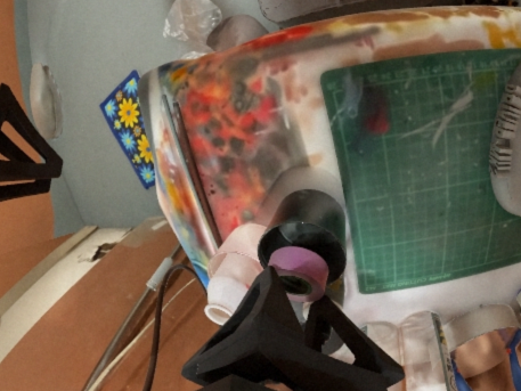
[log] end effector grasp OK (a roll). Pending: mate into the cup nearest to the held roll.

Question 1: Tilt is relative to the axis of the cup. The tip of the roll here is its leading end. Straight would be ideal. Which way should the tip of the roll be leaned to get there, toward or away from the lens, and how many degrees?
Away from the lens, 13°
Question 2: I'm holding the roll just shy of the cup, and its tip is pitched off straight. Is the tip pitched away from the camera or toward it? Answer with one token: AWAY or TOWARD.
TOWARD
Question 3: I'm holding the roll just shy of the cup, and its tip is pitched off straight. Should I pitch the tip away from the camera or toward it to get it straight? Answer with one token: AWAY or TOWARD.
AWAY
